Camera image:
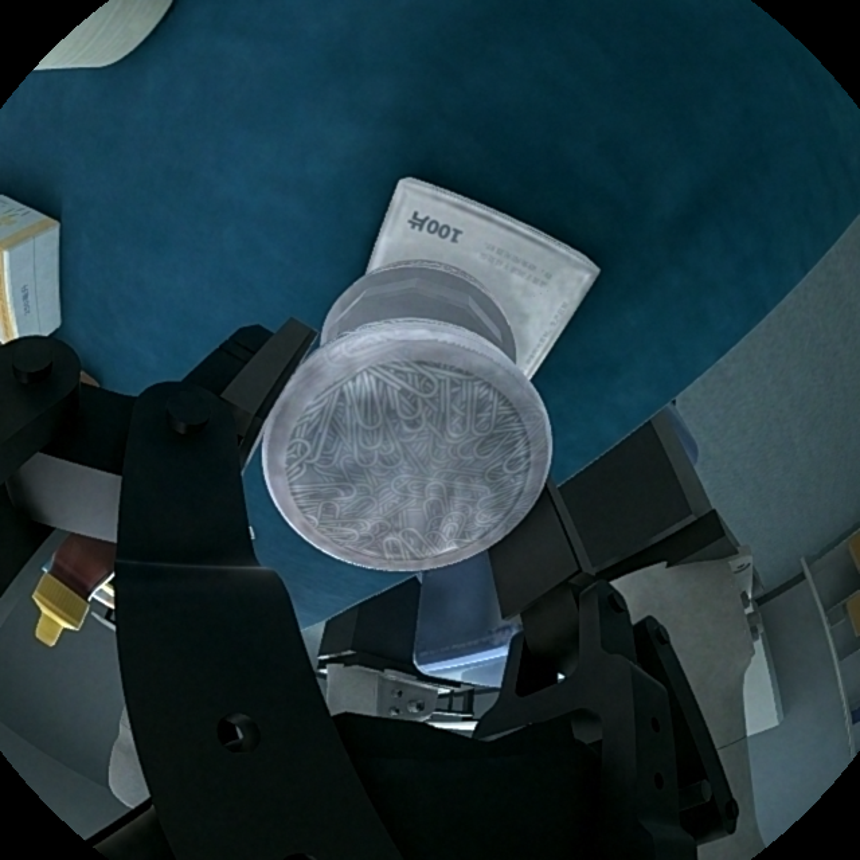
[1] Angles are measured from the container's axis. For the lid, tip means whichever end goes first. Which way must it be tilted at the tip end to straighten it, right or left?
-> right
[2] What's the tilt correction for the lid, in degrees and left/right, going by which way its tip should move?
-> 9.0° right
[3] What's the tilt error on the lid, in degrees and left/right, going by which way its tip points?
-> 9.0° left
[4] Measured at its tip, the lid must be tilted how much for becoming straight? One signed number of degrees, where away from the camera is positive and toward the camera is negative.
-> -13.5°
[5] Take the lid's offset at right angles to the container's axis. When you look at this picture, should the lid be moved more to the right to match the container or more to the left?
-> left
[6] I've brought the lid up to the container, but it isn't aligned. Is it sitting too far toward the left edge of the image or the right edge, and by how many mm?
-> The right edge, 2.9 mm
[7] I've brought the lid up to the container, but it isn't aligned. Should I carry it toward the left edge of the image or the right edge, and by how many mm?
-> The left edge, 2.9 mm
